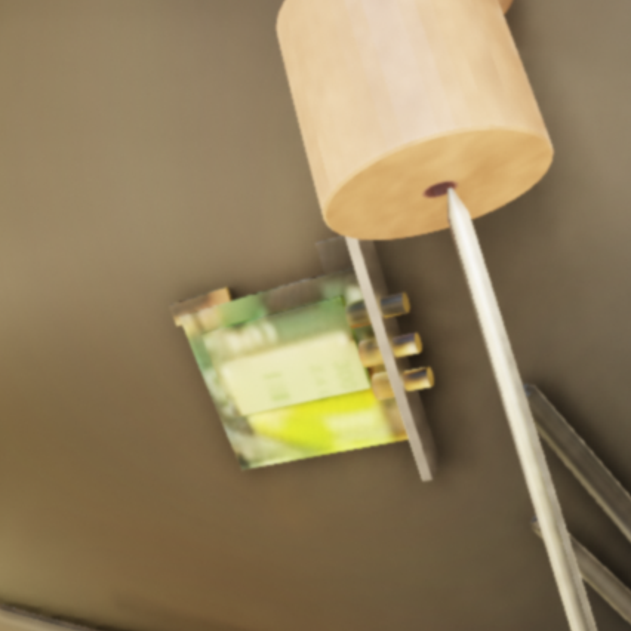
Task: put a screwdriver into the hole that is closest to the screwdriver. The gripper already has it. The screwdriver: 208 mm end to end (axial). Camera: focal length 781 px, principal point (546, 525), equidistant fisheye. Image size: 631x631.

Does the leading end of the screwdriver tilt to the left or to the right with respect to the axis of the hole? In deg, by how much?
1° right
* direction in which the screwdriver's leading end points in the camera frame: [-0.29, -0.96, 0.05]
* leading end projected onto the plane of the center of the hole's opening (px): (449, 186)
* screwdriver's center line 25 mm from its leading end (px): (486, 310)
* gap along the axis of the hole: 0.5 mm
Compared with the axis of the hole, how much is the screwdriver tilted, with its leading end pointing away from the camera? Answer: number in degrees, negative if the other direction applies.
+6
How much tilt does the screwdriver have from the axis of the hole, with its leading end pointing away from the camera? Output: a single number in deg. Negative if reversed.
+6
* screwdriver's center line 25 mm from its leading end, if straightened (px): (489, 313)
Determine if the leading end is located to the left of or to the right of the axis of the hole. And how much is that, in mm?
1.7 mm right
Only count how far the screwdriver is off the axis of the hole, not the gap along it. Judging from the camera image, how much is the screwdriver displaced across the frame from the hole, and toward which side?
1.7 mm toward the right
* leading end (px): (449, 189)
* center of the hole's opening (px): (440, 189)
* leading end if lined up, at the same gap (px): (440, 191)
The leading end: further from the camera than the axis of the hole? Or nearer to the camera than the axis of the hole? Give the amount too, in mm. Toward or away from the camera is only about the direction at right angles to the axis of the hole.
0.0 mm
